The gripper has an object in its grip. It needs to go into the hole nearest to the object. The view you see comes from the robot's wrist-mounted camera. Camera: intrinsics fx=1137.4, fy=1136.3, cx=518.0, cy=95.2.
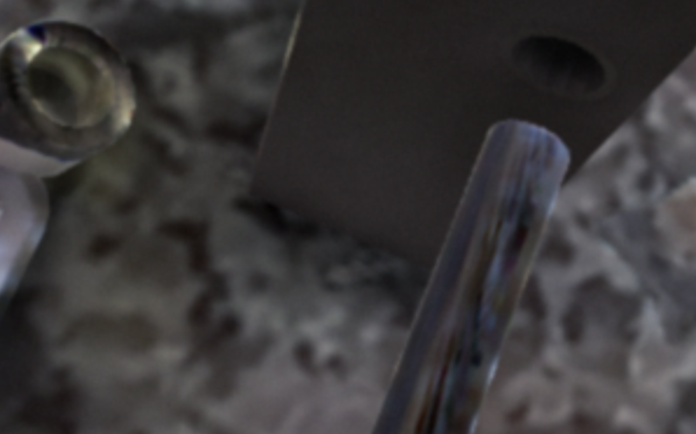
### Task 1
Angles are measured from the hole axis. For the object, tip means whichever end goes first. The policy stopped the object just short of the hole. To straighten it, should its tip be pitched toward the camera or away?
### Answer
Its tip should be pitched away from the camera.
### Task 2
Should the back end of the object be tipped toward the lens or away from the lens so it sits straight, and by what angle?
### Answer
Toward the lens, 6°
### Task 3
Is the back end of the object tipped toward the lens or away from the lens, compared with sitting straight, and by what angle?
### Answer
Away from the lens, 6°
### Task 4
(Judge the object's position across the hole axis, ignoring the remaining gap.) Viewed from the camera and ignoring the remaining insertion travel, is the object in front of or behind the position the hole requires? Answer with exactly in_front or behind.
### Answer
behind
